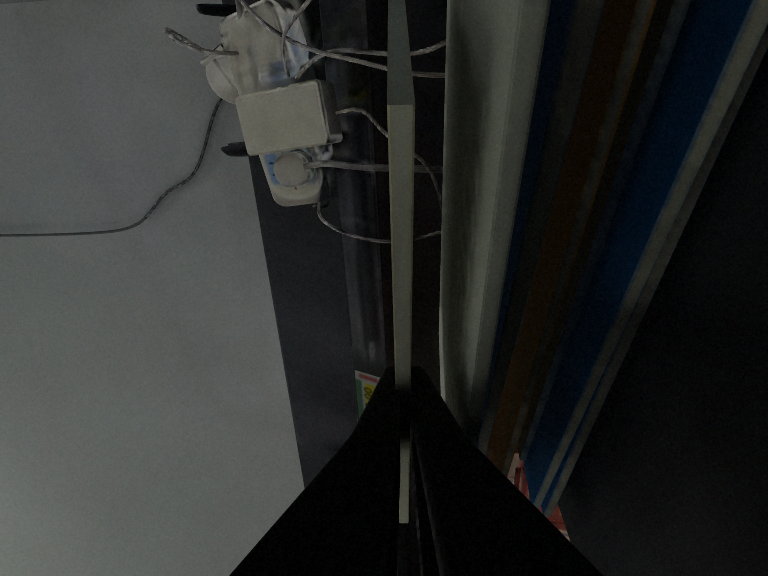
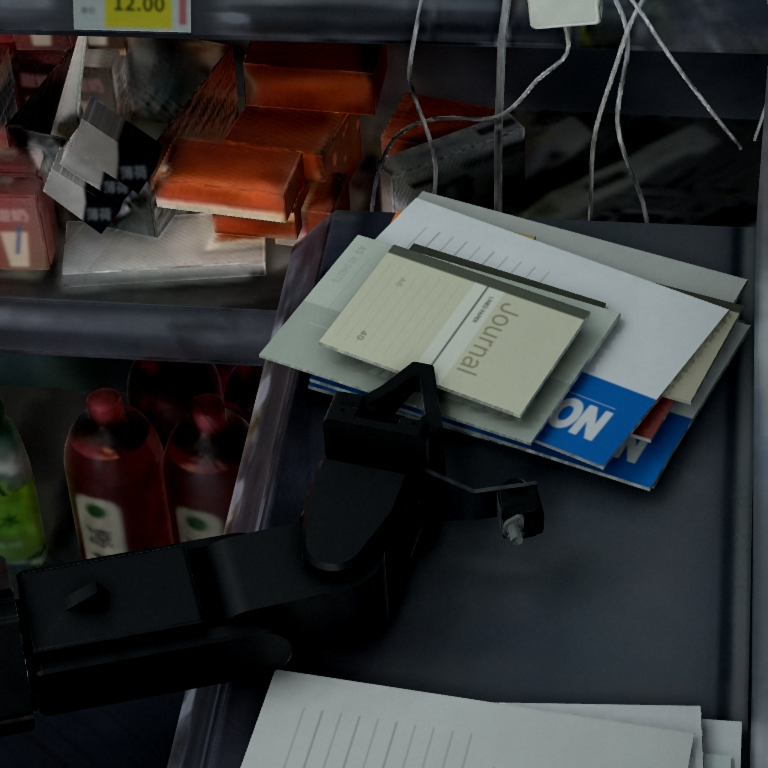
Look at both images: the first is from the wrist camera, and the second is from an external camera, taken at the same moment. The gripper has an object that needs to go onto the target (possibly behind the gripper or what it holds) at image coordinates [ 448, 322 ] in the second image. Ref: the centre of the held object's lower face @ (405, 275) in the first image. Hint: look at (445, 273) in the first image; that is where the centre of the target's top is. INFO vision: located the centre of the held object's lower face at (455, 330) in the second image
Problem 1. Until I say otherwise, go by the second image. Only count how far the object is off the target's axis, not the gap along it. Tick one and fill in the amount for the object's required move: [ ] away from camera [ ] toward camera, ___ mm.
Away from camera, 24 mm

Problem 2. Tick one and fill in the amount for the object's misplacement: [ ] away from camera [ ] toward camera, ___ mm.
Toward camera, 24 mm

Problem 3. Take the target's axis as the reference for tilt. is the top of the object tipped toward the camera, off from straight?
yes

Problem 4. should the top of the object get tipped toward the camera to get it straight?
no
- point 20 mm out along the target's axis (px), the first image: (393, 273)
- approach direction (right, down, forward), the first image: [0.99, 0.00, -0.11]
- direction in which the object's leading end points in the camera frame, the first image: [1.00, -0.01, -0.04]
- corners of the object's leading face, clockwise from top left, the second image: (394, 247), (590, 314), (520, 418), (319, 345)
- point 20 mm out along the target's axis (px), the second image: (447, 299)
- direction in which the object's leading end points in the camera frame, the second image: [0.04, 0.69, 0.72]
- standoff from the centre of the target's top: 14 mm
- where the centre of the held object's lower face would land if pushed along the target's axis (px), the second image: (455, 345)
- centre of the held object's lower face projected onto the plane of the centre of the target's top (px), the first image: (448, 275)
